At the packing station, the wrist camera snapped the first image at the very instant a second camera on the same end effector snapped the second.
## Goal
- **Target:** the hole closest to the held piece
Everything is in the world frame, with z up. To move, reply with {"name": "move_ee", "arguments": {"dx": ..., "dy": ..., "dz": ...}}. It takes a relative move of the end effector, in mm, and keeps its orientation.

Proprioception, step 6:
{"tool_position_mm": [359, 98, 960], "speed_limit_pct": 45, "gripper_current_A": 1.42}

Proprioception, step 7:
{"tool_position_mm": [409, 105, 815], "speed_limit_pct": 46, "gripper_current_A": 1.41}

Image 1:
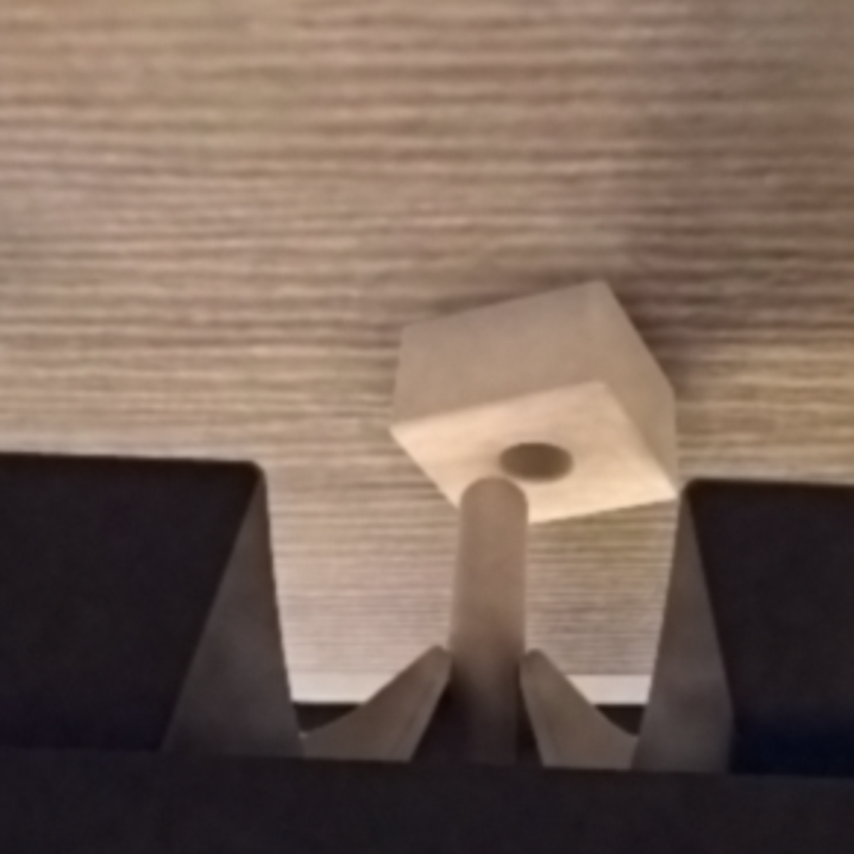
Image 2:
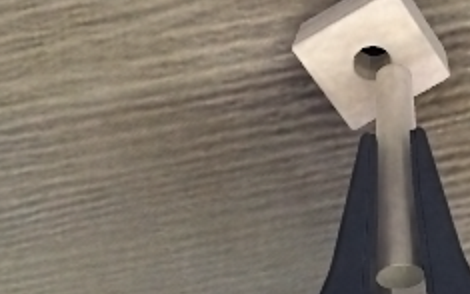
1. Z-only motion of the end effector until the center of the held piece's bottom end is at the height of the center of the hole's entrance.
{"name": "move_ee", "arguments": {"dx": 0, "dy": 0, "dz": -5}}
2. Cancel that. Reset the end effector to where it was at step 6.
{"name": "move_ee", "arguments": {"dx": -50, "dy": -7, "dz": 145}}
